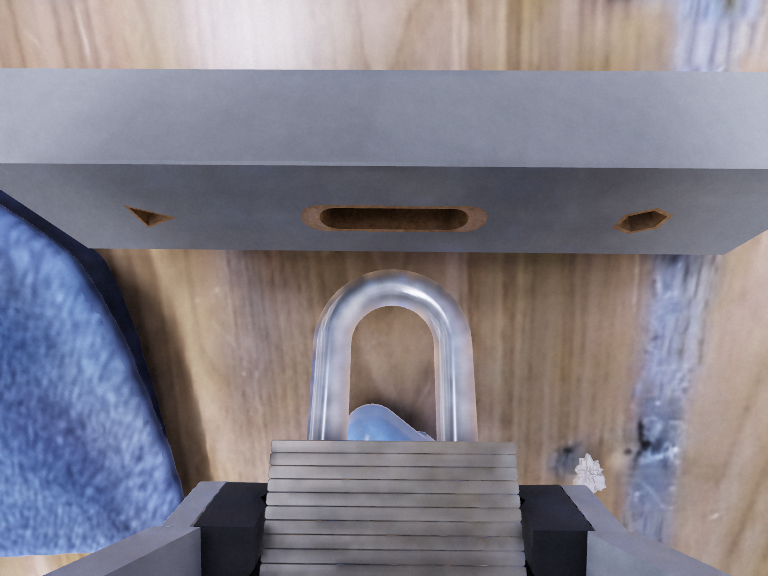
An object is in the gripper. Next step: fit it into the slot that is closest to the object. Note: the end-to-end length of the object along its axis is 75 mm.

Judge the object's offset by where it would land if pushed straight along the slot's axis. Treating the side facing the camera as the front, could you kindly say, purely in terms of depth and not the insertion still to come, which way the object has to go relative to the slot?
Toward the back
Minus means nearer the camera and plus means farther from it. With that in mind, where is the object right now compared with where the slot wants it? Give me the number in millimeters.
-2.9 mm
